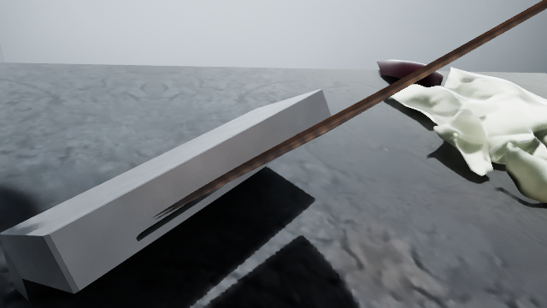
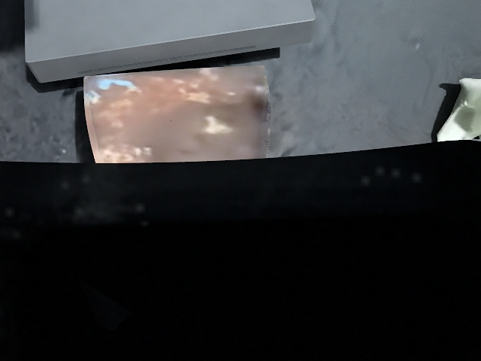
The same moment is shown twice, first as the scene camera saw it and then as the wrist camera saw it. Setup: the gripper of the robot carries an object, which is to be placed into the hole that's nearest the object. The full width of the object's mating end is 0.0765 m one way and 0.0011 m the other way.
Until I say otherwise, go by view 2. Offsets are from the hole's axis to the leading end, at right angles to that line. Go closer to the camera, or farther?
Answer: Farther.
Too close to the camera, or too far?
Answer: Too close.
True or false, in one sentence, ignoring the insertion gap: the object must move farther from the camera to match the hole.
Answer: True, it must move farther from the camera.
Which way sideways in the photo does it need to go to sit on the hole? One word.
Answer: left
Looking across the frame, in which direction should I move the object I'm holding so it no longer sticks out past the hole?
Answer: To the left.
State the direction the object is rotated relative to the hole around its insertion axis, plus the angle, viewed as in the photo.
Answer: clockwise, 4.5°
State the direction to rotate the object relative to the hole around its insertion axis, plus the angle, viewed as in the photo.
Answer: counterclockwise, 4.5°
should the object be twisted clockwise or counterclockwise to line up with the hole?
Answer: counterclockwise
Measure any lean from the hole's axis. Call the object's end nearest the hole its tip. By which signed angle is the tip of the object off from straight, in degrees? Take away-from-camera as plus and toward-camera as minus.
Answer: +14.0°
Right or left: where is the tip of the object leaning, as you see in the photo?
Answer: right
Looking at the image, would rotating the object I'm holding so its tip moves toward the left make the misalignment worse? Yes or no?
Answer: No
